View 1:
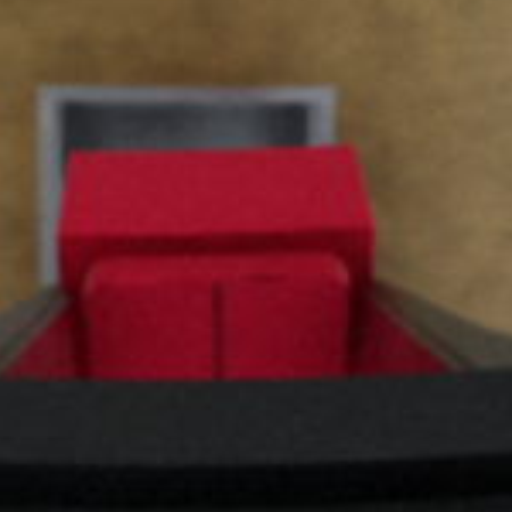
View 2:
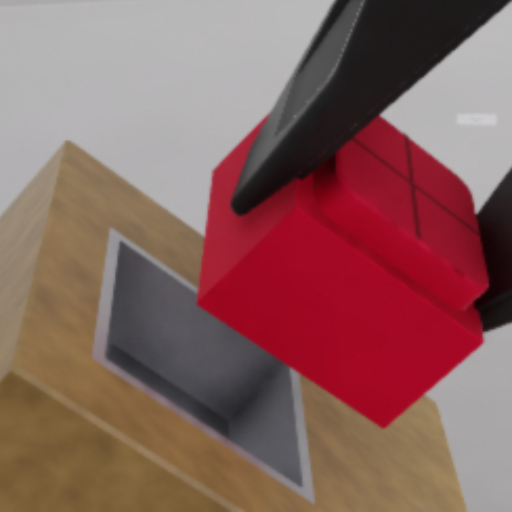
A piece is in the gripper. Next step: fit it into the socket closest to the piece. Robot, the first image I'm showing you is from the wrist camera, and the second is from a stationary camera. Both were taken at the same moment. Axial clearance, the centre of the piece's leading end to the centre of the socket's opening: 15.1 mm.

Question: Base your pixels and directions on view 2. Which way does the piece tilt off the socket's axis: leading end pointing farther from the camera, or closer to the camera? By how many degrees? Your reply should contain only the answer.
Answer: Farther, 8°

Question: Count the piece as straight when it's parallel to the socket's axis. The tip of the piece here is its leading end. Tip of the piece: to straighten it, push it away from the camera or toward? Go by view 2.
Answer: Toward

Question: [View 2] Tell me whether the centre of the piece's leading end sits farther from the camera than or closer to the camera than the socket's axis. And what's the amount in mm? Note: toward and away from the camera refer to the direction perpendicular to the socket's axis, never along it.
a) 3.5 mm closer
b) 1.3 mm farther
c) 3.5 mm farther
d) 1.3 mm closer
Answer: b

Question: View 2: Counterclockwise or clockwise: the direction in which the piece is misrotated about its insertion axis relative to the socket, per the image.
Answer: counterclockwise

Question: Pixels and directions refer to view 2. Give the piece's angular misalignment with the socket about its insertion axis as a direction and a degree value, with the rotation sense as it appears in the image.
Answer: anticlockwise 2 deg
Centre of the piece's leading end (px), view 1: (214, 269)
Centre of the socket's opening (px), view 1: (185, 225)
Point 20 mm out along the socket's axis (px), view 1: (187, 286)
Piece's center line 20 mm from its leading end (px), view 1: (218, 366)
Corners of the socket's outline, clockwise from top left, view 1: (53, 99), (319, 101), (312, 340), (56, 339)
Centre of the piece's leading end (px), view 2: (294, 294)
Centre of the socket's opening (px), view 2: (206, 357)
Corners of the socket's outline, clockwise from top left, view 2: (119, 239), (288, 357), (303, 488), (104, 358)
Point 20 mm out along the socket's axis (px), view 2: (300, 257)
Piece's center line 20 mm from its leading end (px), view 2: (391, 202)
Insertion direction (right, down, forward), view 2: [-0.67, 0.72, 0.18]
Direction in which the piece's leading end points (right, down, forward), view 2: [-0.68, 0.66, 0.32]
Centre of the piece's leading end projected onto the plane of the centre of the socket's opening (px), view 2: (224, 369)
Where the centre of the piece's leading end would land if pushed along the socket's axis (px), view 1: (210, 224)
